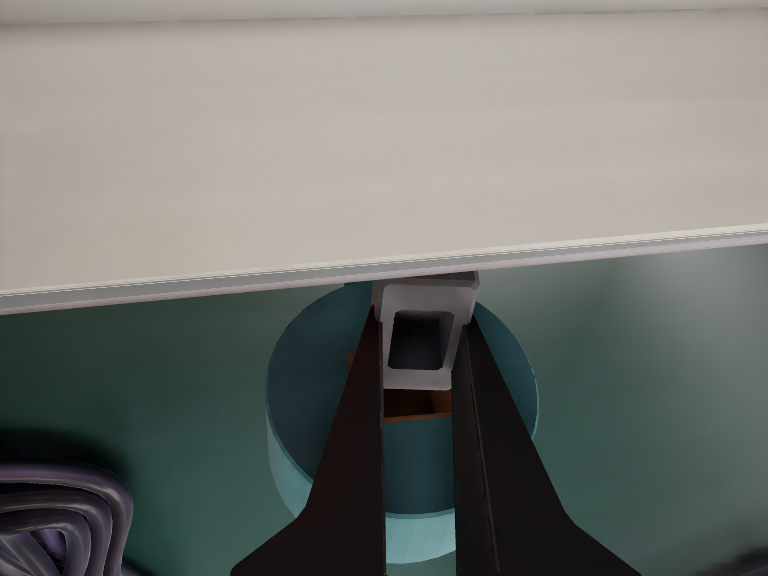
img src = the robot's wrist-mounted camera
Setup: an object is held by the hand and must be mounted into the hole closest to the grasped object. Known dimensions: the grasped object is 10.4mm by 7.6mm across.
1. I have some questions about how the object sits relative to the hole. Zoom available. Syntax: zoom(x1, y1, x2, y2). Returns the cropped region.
zoom(240, 180, 530, 470)
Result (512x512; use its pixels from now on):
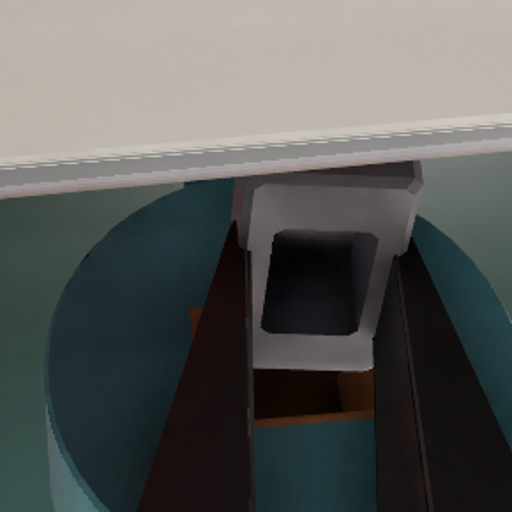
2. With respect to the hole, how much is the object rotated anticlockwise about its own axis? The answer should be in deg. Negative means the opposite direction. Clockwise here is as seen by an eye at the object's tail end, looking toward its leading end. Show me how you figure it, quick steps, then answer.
Across its leading end, its midline runs from [224, 325] to [373, 330]
Matched to the hole, that would run from [224, 333] to [371, 323]
So it's rolled about 7° clockwise
Answer: -7
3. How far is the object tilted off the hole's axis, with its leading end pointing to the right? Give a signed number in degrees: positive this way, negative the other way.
1
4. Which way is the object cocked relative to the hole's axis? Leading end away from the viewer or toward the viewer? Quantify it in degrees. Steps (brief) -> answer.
Leading end at [298, 328]
10 mm back along its center line: [315, 236]
If it were straight, that would be at [315, 245]
The difference has a component of 9.5 px away from the viewer
At about 12.65 px/mm, that's 9.5 / 12.65 = 0.8 mm
Its tail end leans asin(0.8 / 10) = 5° that way, so its leading end points toward the viewer
Answer: toward, 5°
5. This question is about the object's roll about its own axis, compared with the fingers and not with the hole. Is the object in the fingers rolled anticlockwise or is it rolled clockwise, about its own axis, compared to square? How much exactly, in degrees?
anticlockwise, 1°
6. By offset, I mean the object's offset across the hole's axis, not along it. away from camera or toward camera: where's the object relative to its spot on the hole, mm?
toward camera, 1.9 mm
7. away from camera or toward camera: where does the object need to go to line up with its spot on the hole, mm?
away from camera, 1.9 mm
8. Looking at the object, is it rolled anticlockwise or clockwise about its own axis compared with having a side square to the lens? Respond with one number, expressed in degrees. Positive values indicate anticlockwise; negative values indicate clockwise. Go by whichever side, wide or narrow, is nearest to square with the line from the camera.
10
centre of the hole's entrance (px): [288, 361]
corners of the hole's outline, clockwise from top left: [201, 314], [356, 303], [379, 409], [216, 423]
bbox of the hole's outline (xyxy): [201, 303, 379, 423]
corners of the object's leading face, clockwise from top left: [223, 282], [369, 287], [377, 376], [224, 371]
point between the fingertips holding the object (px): [311, 215]
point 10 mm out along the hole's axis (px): [303, 287]
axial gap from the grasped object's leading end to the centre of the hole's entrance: 7.7 mm
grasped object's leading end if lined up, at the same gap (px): [300, 305]
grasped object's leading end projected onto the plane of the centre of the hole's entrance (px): [287, 383]
